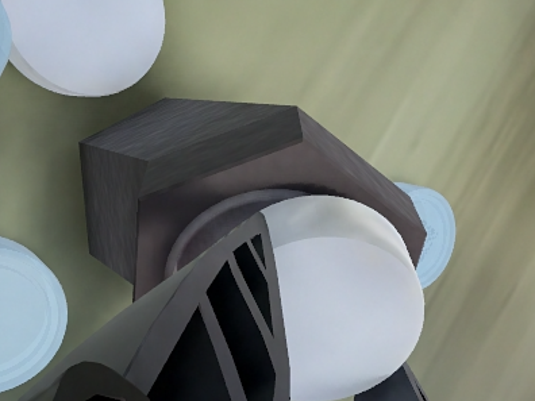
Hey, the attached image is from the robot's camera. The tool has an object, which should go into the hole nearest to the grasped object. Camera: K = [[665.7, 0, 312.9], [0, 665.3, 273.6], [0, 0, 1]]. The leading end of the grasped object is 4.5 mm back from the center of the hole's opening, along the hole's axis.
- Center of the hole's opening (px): x=275, y=288
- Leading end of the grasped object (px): x=313, y=281
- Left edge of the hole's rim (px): x=174, y=299
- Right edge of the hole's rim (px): x=374, y=276
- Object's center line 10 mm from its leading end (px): x=319, y=319
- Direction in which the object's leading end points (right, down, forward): [-0.10, -0.56, 0.82]
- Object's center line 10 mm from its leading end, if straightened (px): x=318, y=318
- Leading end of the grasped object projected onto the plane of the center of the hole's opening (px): x=310, y=267
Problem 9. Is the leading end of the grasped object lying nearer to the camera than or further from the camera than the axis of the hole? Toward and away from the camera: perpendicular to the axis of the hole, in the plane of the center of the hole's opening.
Nearer
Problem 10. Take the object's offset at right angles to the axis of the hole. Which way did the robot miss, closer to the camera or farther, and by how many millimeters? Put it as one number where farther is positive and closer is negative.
-3.5 mm
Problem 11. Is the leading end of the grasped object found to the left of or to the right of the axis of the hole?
Right
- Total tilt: 1 deg
